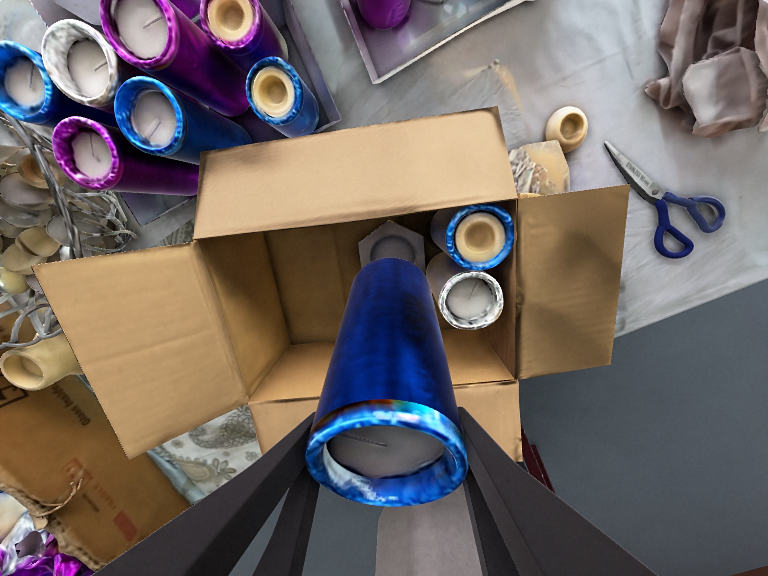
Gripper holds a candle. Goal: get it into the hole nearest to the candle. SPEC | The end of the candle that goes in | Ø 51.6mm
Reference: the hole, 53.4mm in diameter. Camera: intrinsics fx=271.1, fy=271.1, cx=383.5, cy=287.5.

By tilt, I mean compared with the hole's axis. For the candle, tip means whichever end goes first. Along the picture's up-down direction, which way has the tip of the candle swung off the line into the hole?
Upward

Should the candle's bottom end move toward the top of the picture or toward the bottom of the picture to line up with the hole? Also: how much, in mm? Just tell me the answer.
0.9 mm down

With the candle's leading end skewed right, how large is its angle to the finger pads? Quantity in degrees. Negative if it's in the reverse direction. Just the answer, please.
0

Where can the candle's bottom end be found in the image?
(390, 292)

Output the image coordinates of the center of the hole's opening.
(392, 258)

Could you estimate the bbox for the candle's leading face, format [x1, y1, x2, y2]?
[352, 256, 429, 323]

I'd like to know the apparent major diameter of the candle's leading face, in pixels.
77

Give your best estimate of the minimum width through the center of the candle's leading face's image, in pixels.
67

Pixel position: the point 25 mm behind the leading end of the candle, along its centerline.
(390, 314)

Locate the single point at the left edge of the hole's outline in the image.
(368, 258)

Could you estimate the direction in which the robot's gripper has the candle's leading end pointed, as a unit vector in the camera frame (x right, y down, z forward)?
[0.03, -0.49, 0.87]

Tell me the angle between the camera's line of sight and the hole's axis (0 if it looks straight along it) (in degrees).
10

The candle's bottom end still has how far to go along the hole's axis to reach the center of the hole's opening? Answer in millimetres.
Hard to tell when looking along the axis: about 124 to 155 mm. A side view would help.

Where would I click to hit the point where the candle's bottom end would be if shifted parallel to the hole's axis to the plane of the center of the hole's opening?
(392, 257)
